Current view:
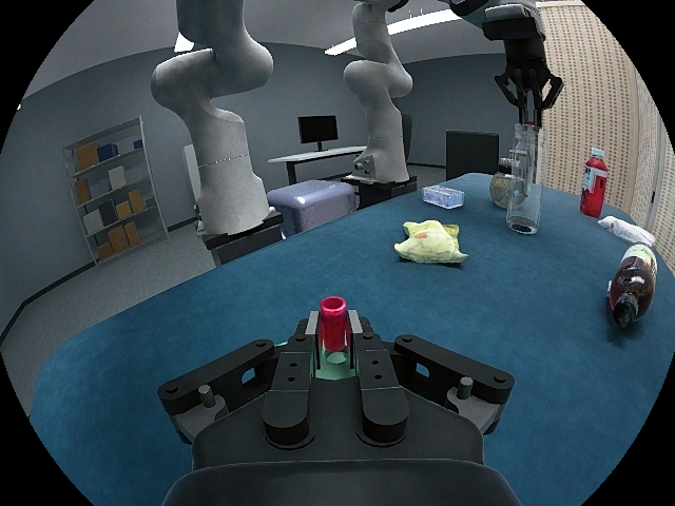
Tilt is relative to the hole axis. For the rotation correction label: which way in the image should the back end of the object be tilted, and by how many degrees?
Left, 5°
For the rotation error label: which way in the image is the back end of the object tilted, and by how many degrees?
Right, 5°
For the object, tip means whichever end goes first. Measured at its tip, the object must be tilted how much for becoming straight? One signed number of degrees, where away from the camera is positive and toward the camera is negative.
+4°
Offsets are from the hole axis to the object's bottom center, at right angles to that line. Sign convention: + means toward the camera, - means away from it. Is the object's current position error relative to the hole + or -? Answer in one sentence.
The error is +.
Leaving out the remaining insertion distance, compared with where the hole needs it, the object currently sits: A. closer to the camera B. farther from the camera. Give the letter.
A
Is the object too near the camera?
Yes
